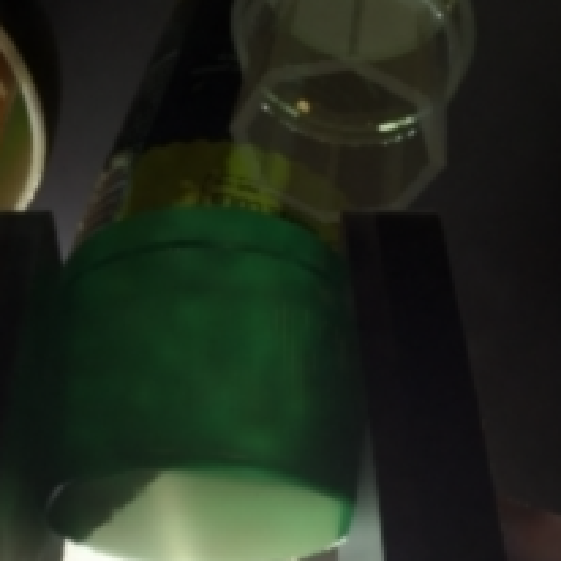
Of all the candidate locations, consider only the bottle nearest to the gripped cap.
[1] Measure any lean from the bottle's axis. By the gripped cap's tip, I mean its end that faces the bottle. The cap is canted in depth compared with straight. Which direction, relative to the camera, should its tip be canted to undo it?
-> Away from the camera

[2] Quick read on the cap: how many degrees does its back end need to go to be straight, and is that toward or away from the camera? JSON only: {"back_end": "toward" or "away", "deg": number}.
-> {"back_end": "toward", "deg": 5}

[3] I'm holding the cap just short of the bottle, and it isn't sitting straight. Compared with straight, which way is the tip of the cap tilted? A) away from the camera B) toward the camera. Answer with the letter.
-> B

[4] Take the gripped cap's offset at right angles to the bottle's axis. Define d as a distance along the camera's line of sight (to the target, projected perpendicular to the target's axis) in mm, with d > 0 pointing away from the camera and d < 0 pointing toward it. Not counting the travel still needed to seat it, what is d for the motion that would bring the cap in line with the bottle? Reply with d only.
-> -4.6

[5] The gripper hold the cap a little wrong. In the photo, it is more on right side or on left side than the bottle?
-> Left side

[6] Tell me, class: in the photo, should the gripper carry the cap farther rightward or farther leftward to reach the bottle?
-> It should carry it farther rightward.

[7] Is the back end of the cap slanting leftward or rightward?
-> It slants rightward.

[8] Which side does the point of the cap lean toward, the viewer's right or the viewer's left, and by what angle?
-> The viewer's left, 10°

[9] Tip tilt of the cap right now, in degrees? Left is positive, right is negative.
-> +10°
